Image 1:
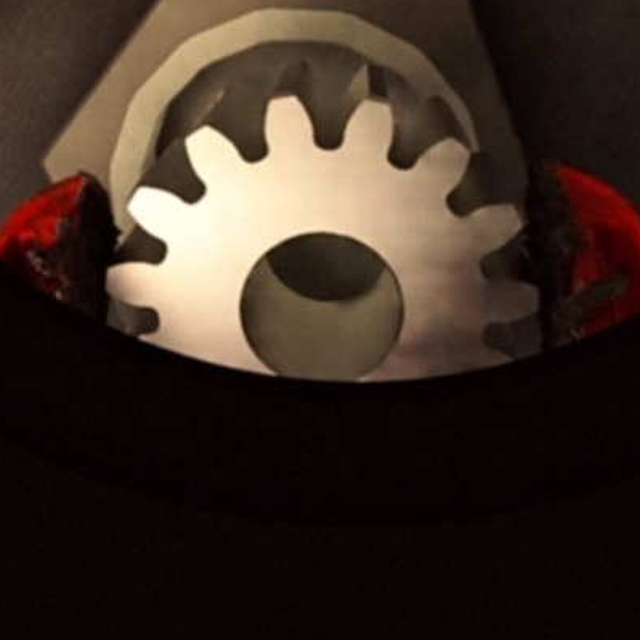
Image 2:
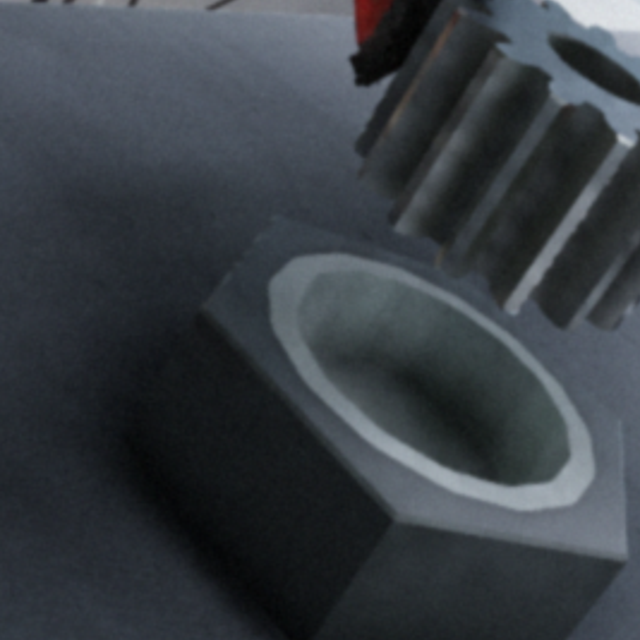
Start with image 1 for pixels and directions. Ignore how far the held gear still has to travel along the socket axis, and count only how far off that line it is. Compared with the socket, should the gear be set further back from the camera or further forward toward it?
Further back
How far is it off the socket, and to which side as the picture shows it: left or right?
4 mm to the right
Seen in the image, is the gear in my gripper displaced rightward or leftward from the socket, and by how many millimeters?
Rightward, 4 mm
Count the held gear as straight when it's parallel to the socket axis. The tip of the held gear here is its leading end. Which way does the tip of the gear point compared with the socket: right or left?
Right
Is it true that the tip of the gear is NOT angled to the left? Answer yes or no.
yes
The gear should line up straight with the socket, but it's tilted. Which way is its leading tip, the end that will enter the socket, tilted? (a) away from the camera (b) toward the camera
a
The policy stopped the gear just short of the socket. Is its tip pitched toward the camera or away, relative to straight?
Its tip is pitched away from the camera.
